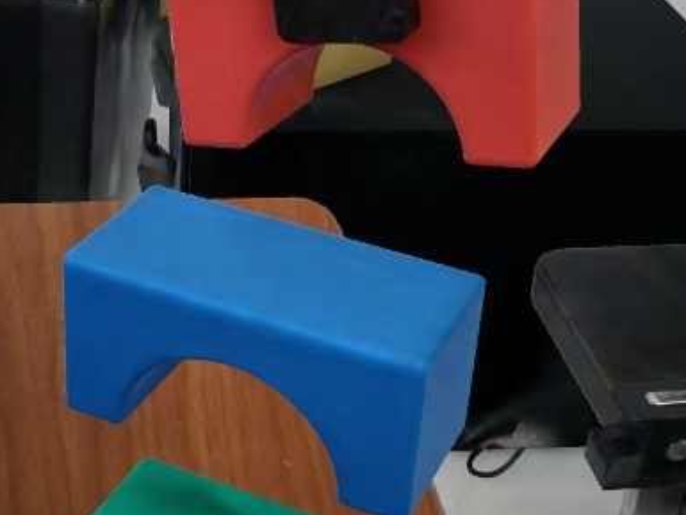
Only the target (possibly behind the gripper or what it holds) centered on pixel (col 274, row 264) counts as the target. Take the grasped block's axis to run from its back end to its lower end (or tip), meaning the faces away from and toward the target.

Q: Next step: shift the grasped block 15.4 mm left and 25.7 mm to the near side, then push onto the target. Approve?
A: Not yet. Tilt the grasped block's back end 8 degrees right and 7 degrees to the near side, pivoting on its lower end. Then make that move, and guide it straight on.
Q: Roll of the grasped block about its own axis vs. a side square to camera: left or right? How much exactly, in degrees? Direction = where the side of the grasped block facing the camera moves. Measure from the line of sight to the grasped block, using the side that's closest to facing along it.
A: 22 degrees left
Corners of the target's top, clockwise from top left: [56, 254], [151, 180], [490, 273], [426, 368]
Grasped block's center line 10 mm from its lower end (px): [378, 72]
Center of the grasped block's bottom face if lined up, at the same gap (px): [278, 194]
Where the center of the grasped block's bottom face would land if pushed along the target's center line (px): [375, 195]
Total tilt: 11 degrees
